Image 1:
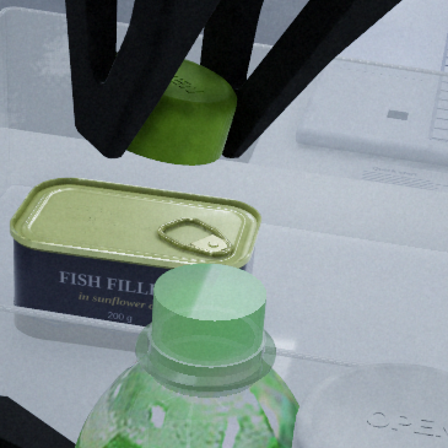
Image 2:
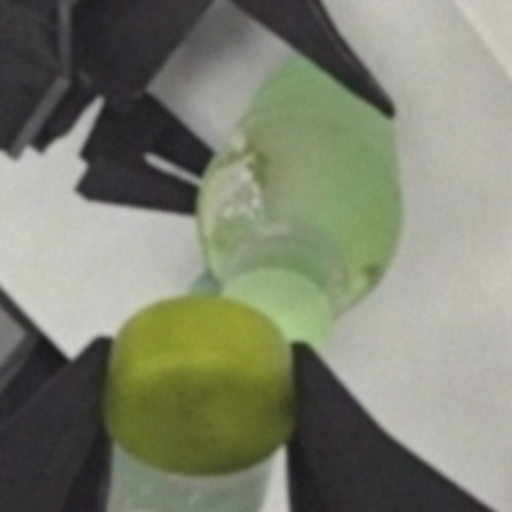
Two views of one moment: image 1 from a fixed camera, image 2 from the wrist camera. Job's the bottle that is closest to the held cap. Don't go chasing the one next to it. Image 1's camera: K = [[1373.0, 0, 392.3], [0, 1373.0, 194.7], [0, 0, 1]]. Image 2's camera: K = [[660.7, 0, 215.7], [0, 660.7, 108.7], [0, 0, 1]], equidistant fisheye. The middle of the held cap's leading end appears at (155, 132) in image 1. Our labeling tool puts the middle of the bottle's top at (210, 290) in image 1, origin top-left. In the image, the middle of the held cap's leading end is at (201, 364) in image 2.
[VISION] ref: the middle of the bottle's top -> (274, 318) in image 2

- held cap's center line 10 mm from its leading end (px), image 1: (168, 91)
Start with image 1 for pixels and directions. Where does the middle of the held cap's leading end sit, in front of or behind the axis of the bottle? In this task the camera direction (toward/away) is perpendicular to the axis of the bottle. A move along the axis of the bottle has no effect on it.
behind
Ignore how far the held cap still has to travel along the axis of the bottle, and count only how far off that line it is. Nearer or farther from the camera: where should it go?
nearer
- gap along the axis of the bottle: 36 mm
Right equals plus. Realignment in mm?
14 mm
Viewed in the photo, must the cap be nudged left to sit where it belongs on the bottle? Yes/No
No
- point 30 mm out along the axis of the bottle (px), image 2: (252, 407)
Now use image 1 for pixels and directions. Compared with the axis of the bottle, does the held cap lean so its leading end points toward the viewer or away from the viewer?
toward
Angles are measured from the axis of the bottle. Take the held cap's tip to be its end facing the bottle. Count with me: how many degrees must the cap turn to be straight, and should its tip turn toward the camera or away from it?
1.7 degrees, away from the camera.
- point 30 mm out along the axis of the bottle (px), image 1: (219, 172)
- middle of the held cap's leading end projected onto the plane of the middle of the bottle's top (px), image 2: (240, 262)
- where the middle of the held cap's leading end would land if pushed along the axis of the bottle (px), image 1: (148, 274)
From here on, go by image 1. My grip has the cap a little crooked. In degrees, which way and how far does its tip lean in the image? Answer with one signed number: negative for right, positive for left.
12.7°
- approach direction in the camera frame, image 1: [-0.12, 0.89, 0.43]
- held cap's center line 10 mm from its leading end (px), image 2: (199, 408)
